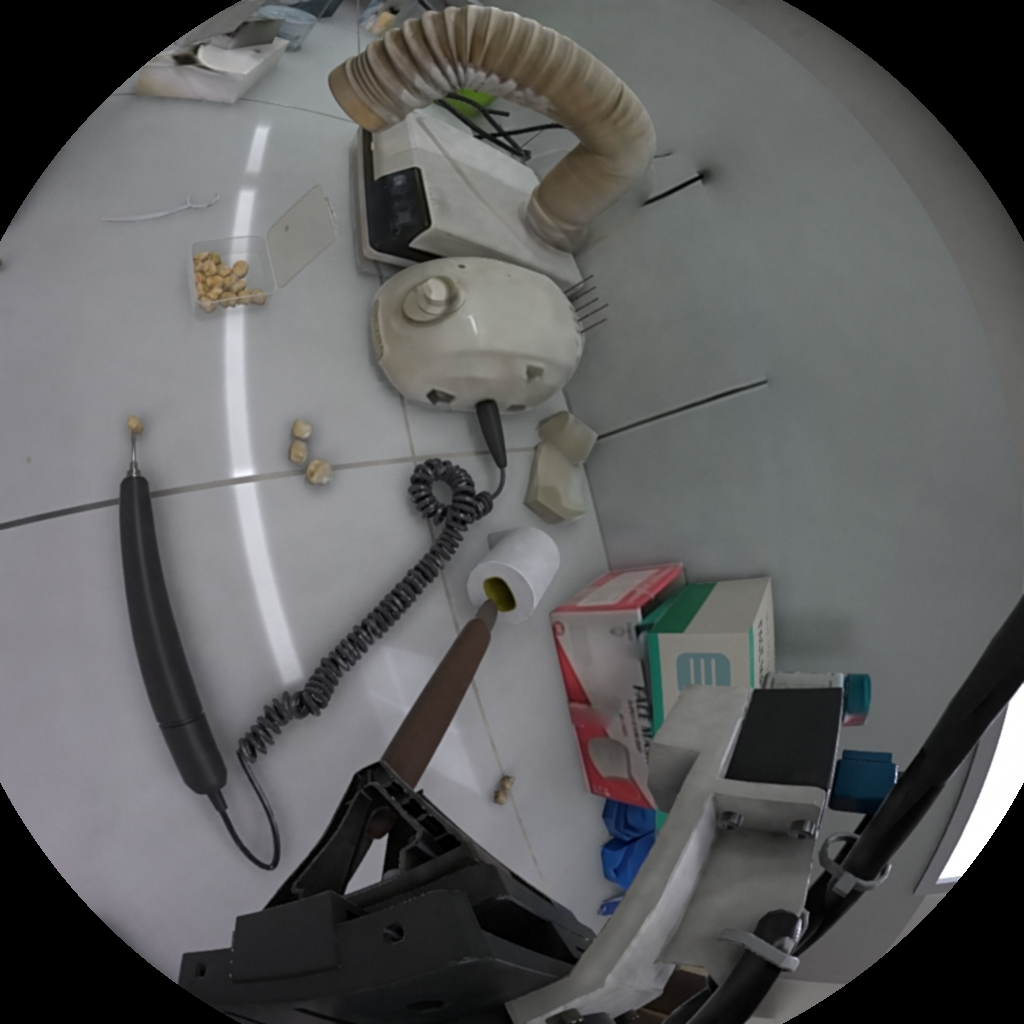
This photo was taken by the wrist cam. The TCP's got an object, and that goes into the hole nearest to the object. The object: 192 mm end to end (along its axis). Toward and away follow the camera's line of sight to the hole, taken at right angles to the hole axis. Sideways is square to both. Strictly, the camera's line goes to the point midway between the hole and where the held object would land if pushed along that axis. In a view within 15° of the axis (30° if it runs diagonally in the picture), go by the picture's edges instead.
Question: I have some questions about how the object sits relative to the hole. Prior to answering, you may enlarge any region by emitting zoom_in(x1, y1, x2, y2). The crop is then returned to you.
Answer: zoom_in(440, 560, 560, 680)
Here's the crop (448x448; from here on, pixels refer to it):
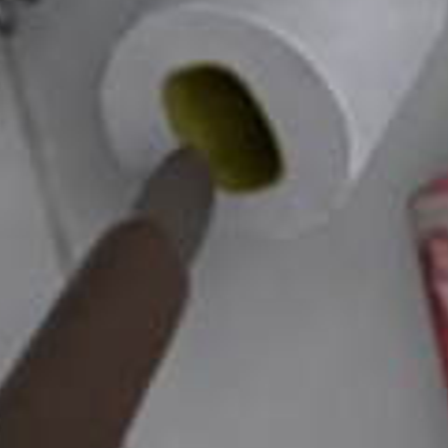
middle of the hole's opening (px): (223, 129)
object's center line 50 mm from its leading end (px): (87, 370)
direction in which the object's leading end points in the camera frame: [0.27, -0.37, 0.89]
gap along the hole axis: 0.2 cm
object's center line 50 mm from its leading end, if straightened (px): (53, 356)
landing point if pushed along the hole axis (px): (208, 156)
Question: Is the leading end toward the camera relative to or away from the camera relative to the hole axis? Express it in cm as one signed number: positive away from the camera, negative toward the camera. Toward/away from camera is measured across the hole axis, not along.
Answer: +0.6
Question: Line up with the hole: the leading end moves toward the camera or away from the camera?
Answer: toward
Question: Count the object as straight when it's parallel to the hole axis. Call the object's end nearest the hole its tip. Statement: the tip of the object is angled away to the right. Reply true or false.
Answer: false
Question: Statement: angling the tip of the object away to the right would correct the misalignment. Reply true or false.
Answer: true
